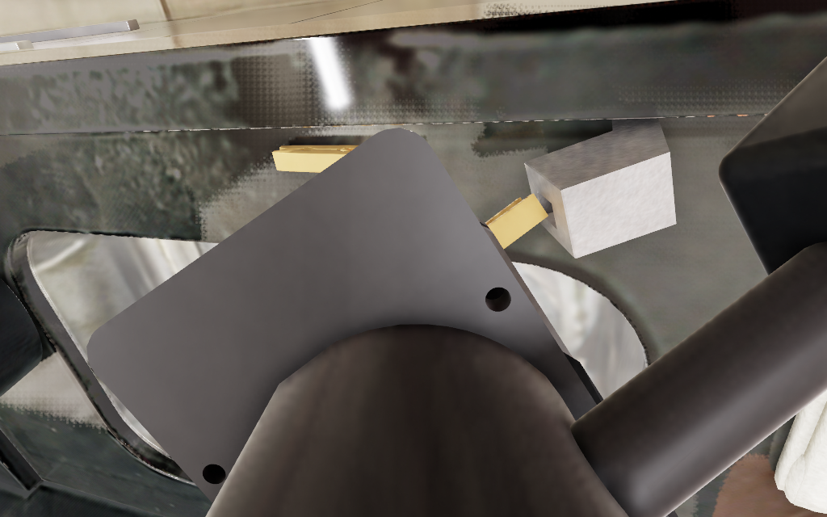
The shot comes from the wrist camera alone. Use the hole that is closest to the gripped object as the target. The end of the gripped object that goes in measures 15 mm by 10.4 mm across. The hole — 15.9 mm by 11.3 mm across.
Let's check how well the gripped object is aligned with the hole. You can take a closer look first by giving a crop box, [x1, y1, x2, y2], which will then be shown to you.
[460, 150, 570, 260]
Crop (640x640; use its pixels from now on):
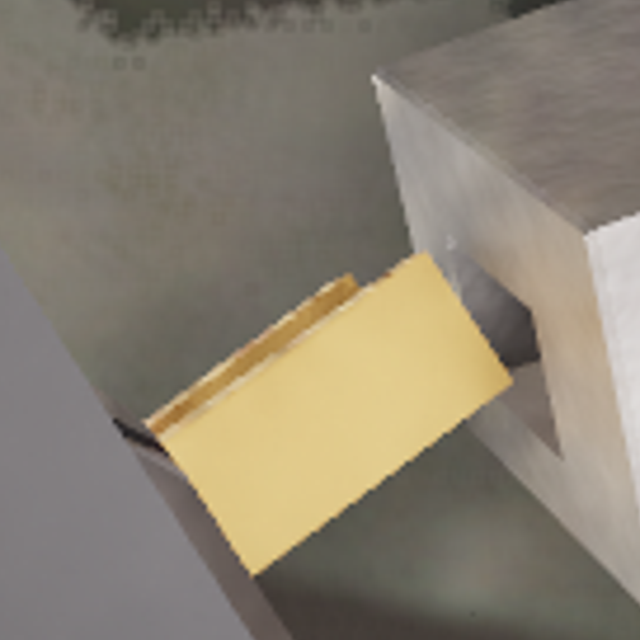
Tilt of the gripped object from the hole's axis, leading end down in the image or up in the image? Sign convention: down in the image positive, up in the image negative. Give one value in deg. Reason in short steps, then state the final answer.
Leading end at (422, 328)
10 mm back along its center line: (308, 412)
If it were straight, that would be at (282, 377)
The difference has a component of 42.4 px down in the image
At about 14.75 px/mm, that's 42.4 / 14.75 = 2.9 mm
Its rear end leans asin(2.9 / 10) = 17° that way, so its leading end points up in the image
=> -17
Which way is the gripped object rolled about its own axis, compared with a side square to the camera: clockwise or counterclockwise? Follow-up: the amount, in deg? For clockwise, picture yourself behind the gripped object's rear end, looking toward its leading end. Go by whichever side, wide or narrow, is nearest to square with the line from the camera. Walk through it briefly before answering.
Across its leading end, its midline runs from (380, 265) to (464, 390)
Square to the camera, that would run from (375, 267) to (469, 388)
So it's rolled about 10° clockwise
=> clockwise, 10°
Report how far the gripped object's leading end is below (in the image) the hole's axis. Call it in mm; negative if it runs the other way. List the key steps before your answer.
Leading end at (422, 328), hole at (504, 347)
Gap along the axis ≈ 4.7 mm
Pushed straight in, it lands at (488, 305)
Its miss has a component of 45.1 px up in the image
Scale that way ≈ 14.74 px/mm
Offset = 45.1 / 14.74 = 3.1 mm
=> -3.1
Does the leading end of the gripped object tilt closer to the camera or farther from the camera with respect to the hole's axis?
farther
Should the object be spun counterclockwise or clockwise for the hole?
Clockwise
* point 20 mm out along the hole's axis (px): (223, 445)
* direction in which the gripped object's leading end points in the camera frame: [0.80, -0.59, 0.13]
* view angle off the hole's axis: 76°
